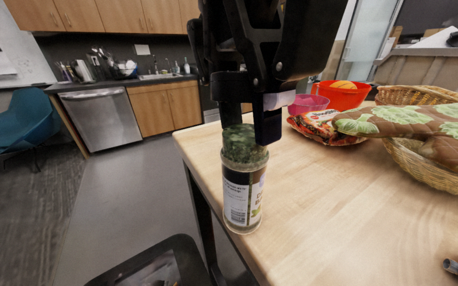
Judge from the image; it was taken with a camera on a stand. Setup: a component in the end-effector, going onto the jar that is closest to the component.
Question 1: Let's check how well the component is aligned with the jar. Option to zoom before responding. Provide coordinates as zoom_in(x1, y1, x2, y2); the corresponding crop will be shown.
zoom_in(190, 60, 310, 180)
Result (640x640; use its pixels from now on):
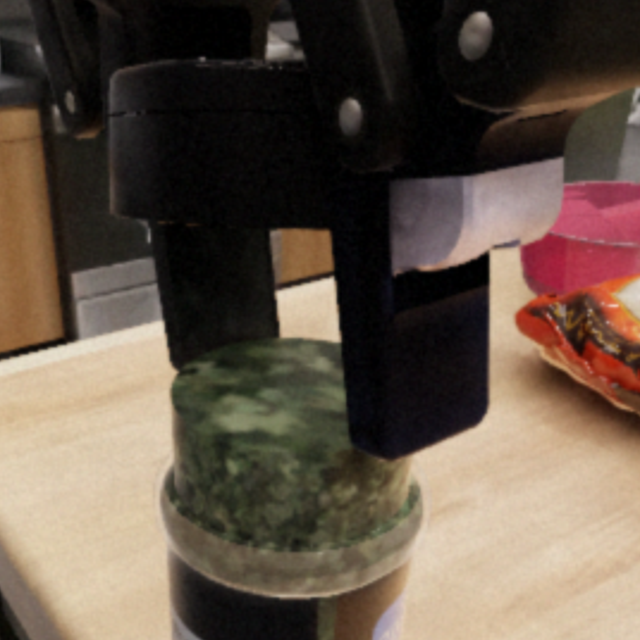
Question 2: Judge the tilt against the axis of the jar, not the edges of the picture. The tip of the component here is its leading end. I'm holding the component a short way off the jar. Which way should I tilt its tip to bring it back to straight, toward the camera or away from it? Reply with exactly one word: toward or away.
away
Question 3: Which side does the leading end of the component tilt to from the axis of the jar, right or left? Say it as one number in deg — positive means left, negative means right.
+1.5
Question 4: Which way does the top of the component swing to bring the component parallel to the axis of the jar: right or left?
Left
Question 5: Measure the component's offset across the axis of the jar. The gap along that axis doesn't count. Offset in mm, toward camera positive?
-2 mm
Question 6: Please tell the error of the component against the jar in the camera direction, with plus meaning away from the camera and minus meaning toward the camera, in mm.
+2 mm
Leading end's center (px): (273, 217)
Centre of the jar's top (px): (293, 388)
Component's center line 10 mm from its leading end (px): (277, 148)
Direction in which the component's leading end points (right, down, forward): [-0.03, 0.95, 0.32]
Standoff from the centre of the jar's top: 28 mm
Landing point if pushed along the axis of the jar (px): (270, 381)
